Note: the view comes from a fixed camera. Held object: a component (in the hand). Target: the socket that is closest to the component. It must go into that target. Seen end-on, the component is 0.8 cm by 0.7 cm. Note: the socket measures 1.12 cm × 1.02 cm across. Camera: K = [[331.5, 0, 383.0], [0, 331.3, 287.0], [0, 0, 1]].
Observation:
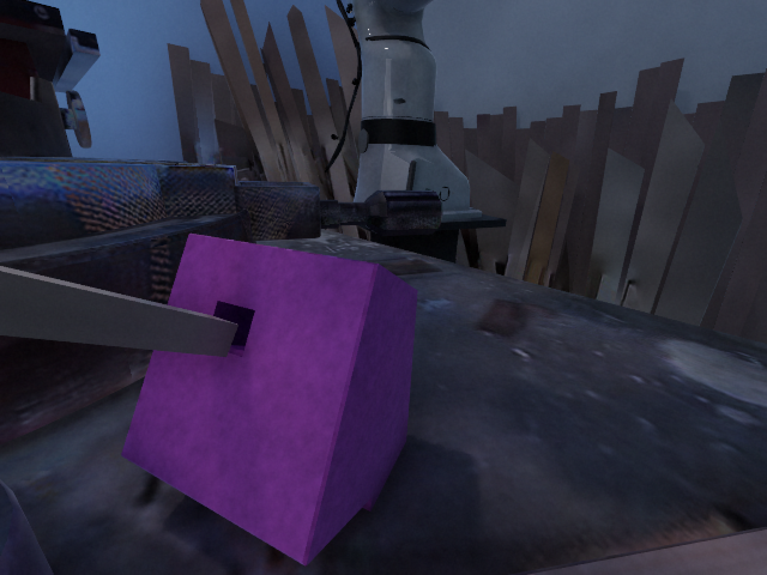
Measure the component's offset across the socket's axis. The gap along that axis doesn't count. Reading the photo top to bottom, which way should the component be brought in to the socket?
Toward the top

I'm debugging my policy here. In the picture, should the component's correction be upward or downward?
Upward

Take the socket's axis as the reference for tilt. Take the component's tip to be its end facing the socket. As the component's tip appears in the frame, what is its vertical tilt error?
Tip tilted down

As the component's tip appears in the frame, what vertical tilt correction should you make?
Tip tilted up

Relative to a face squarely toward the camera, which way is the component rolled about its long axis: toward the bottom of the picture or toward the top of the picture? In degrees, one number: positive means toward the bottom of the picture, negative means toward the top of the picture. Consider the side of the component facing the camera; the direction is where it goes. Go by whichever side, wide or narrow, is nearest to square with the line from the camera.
8
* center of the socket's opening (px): (229, 327)
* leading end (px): (219, 335)
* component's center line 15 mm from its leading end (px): (151, 324)
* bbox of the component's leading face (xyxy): [199, 315, 238, 357]
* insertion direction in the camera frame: [0.35, 0.18, 0.92]
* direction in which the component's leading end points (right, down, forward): [0.33, 0.26, 0.91]
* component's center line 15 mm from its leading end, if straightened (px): (148, 331)
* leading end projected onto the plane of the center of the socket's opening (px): (228, 336)
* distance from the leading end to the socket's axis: 1.9 mm
